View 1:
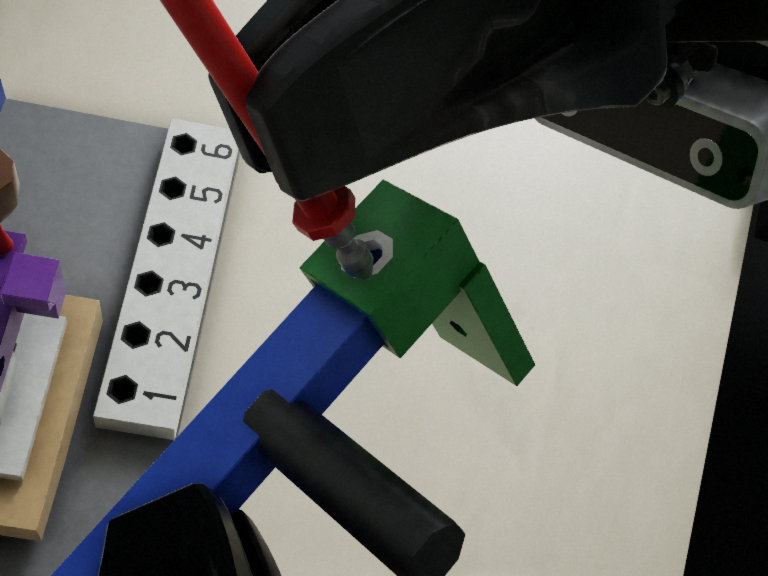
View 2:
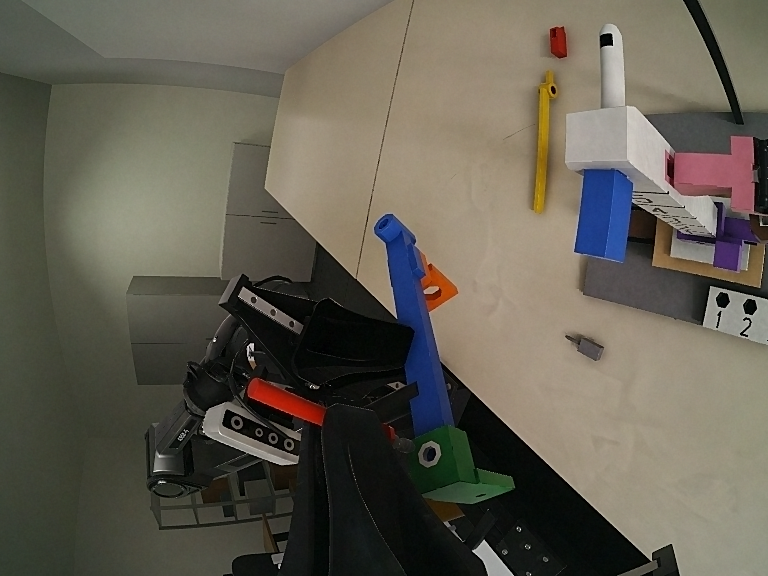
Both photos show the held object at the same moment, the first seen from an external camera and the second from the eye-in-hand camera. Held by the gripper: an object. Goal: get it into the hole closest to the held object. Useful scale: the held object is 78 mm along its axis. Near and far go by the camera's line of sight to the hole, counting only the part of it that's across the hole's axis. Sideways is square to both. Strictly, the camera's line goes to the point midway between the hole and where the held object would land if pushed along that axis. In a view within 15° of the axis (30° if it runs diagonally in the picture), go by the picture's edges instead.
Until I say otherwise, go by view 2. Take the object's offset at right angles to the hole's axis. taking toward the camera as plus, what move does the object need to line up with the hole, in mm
+7 mm

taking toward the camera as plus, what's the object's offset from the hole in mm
-7 mm
